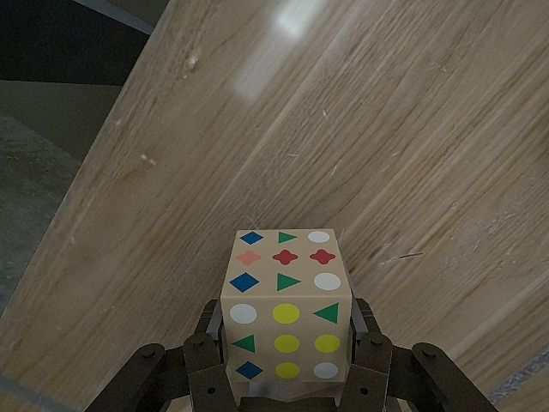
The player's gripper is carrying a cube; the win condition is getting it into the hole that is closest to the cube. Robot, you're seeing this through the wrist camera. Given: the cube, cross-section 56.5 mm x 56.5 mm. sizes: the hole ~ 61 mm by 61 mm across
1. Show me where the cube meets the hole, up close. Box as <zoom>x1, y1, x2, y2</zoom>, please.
<zoom>170, 202, 380, 412</zoom>
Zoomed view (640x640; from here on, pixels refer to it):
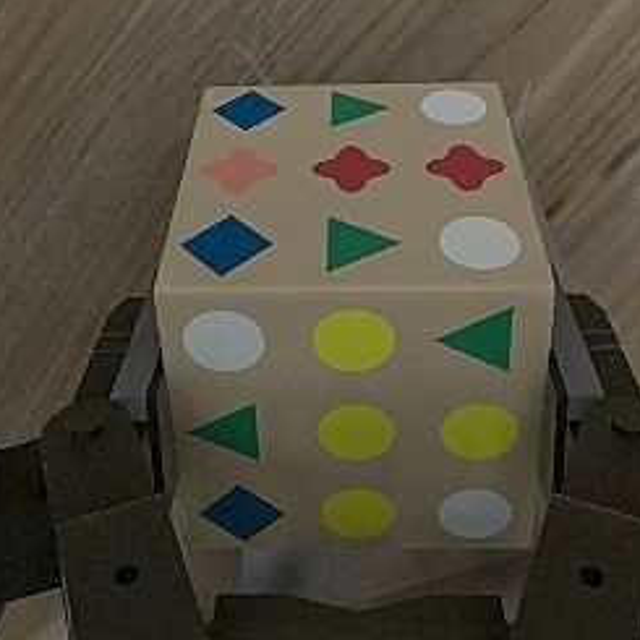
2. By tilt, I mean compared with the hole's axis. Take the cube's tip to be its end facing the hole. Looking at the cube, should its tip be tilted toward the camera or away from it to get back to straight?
toward
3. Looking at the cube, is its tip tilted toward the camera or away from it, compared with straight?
away
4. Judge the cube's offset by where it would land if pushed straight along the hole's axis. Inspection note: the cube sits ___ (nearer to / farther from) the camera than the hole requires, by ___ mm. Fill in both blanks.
Nearer to, 3.5 mm
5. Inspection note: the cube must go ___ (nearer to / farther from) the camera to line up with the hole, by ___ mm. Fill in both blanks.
Farther from, 3.5 mm
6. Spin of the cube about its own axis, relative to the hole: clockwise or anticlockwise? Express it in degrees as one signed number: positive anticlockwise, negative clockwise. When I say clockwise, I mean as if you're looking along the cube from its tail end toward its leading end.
-2
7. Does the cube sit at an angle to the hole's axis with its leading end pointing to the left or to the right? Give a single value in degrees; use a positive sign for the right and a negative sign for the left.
-17
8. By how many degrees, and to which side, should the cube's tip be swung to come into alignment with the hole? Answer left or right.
17 degrees, right
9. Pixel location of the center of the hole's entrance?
(388, 451)
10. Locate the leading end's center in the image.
(356, 412)
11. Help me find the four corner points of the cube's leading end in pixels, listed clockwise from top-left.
(226, 307), (485, 305), (531, 552), (189, 551)
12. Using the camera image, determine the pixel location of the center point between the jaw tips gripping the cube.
(354, 319)
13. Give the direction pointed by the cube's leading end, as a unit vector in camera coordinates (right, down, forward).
[0.03, 0.90, 0.44]
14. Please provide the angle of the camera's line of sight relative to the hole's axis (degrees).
48 deg
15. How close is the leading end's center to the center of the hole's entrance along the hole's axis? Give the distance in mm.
14.9 mm
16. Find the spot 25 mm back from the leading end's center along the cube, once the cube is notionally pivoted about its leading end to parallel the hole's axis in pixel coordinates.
(306, 310)
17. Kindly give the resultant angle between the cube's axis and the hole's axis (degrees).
21 deg
